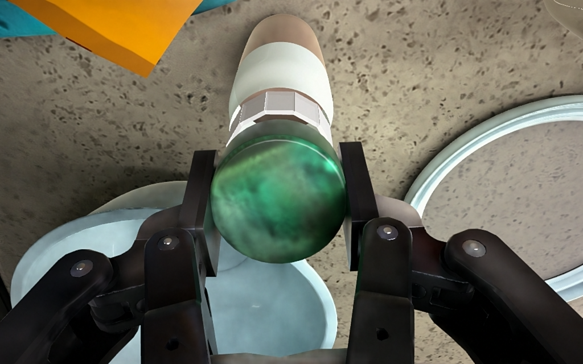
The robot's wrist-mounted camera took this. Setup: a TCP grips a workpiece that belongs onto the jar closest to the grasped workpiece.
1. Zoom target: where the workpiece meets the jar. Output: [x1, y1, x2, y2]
[160, 50, 370, 260]
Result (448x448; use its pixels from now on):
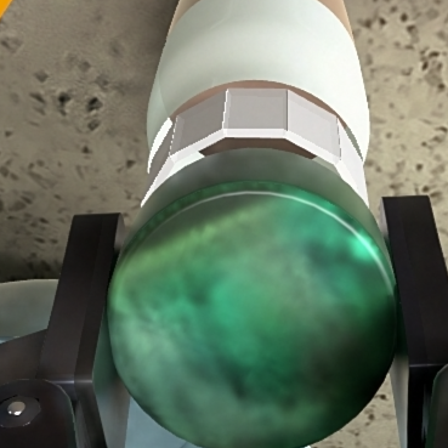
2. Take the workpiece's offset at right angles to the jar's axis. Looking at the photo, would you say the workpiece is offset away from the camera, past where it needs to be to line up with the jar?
Yes
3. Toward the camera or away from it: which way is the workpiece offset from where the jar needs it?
Away
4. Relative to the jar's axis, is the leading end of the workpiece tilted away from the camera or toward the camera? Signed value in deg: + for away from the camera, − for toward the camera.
14
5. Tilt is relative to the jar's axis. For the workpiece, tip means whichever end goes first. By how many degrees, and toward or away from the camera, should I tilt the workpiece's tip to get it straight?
14 degrees, toward the camera.
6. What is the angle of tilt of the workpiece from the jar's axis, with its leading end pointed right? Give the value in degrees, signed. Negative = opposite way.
0
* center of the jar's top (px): (255, 230)
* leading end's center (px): (255, 280)
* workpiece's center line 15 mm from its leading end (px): (253, 321)
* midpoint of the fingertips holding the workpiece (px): (256, 247)
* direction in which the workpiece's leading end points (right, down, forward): [-0.01, -0.38, 0.93]
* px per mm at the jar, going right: 6.4
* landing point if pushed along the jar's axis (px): (256, 254)
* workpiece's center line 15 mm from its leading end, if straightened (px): (252, 343)
